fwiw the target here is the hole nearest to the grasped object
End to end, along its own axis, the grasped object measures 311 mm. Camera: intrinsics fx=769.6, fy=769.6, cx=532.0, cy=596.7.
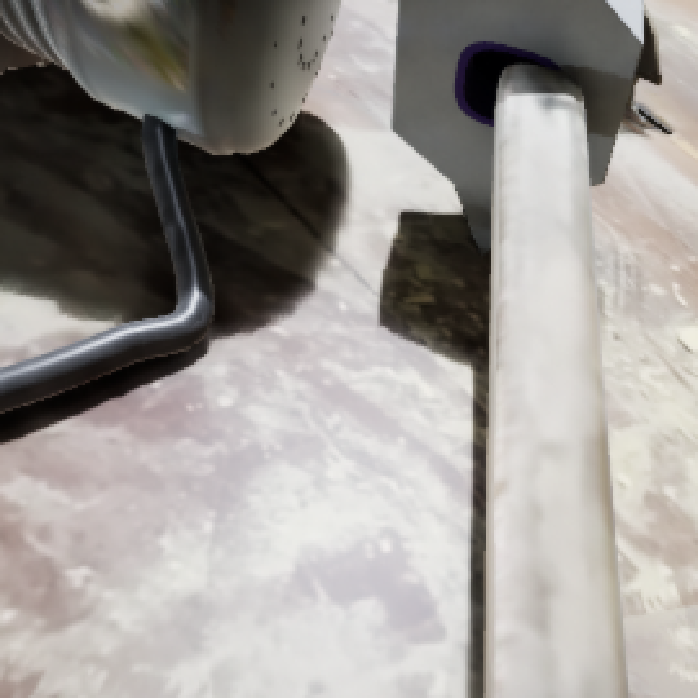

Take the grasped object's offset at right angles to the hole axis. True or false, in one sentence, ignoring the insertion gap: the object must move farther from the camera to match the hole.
True, it must move farther from the camera.
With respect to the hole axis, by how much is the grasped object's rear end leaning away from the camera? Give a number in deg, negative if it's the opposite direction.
7
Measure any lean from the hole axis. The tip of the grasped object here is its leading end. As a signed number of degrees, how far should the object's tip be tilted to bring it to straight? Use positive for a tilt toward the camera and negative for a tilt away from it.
-7°
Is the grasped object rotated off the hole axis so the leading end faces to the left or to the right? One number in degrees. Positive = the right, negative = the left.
-6
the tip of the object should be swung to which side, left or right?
right
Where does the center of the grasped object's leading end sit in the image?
(538, 93)
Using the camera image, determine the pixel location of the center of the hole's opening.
(510, 90)
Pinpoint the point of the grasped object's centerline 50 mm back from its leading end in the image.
(543, 204)
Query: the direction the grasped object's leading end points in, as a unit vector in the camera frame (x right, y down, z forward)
[-0.02, -0.89, 0.45]
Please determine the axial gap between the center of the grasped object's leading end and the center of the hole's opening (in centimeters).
0.23 cm
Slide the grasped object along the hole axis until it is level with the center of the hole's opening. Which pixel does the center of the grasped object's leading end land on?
(539, 90)
